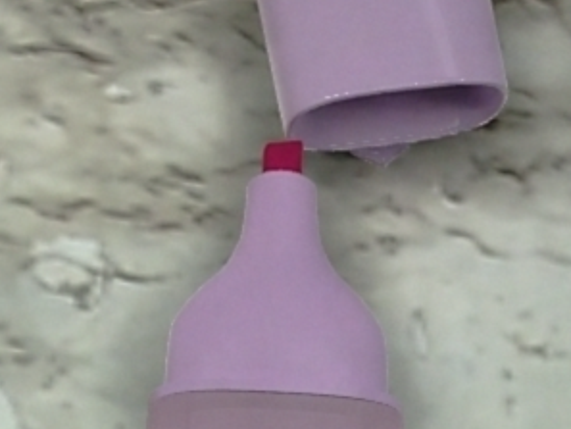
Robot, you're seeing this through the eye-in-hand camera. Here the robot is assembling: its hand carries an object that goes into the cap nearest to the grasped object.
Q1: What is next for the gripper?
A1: Tilt the object's tail end 10 deg to the right and 10 deg further from the camera, pivoting on its leading end. Shift the object 12.2 mm to the right. Then push it straight in.
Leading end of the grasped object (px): x=283, y=139
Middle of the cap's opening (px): x=397, y=117
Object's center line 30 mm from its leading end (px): x=276, y=406
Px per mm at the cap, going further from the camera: 3.7
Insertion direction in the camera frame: [-0.18, -0.97, 0.18]
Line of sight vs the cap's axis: 68 deg
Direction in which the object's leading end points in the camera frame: [0.01, -0.94, 0.35]
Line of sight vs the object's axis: 58 deg
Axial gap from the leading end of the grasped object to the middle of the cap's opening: 0.5 mm
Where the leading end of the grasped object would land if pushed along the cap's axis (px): x=282, y=135
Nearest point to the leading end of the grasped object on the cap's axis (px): x=398, y=121
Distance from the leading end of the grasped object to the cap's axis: 12.3 mm
